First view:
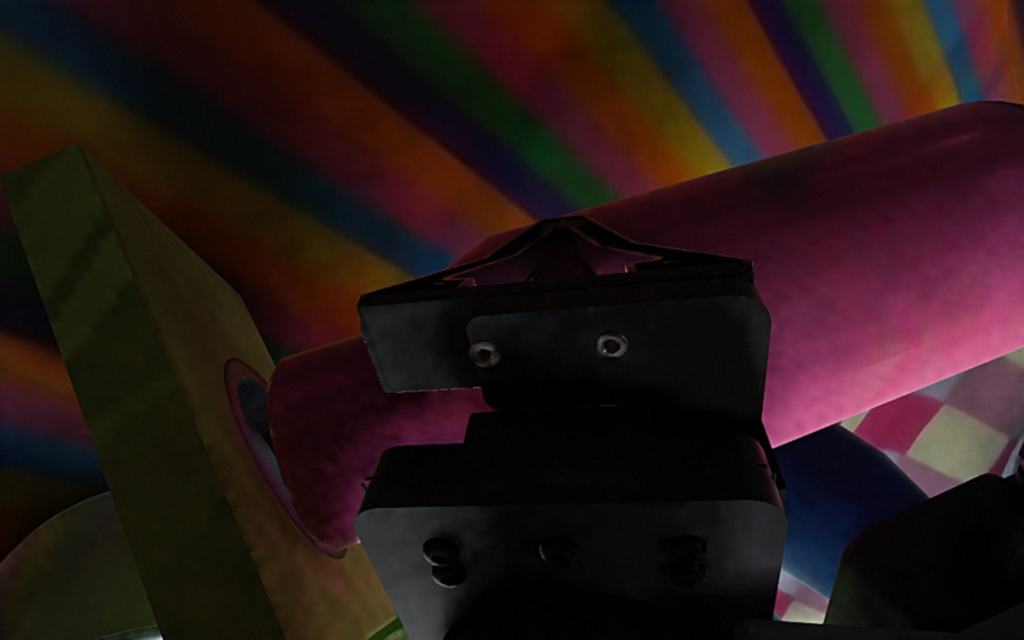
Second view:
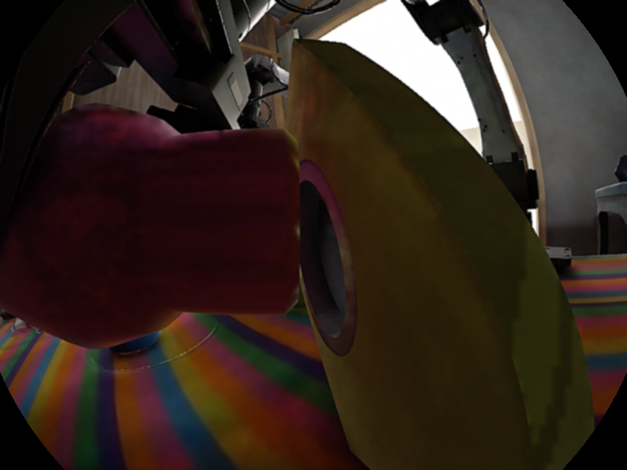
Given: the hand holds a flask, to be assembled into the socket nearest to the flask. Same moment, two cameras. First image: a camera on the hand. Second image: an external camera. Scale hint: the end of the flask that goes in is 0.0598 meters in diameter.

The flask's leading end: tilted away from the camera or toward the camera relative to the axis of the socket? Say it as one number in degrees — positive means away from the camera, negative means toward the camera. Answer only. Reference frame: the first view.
1

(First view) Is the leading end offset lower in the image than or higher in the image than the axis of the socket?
lower

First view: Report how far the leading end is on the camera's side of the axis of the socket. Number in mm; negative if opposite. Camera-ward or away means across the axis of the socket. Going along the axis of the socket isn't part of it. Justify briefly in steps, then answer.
The first view: leading end at (300, 455), socket at (290, 455)
The second view: leading end at (295, 221), socket at (313, 259)
Let g be the gap along the axis, d the offset away from the first view's camera, and s the offset downward in the first view
s ≈ 1.7 mm
In the first view it looks 2.3 mm out along the axis: 0.97 g + 0.22 d = 2.3
In the second view it looks -13.5 mm across the axis (down is positive): 0.66 d - 0.75 s = -13.5
Solving: g = 6.6 mm, d = -18.5 mm
=> 18.5

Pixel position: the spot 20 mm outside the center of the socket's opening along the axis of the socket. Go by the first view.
(344, 424)

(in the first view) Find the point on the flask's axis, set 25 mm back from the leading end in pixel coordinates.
(380, 428)

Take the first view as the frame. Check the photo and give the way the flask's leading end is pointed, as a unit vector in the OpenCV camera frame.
[-0.94, 0.30, -0.18]

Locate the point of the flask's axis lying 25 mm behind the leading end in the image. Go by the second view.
(221, 222)

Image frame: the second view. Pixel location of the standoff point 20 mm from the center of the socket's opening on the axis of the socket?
(261, 269)

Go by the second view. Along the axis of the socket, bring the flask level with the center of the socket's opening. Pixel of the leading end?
(314, 218)

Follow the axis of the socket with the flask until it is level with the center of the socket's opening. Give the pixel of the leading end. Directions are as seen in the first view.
(279, 467)

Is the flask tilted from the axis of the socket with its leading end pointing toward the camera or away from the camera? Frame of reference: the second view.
toward

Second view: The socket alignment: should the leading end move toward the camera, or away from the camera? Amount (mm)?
away, 11.7 mm

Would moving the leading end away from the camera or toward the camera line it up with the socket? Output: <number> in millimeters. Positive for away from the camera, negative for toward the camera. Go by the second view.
11.7
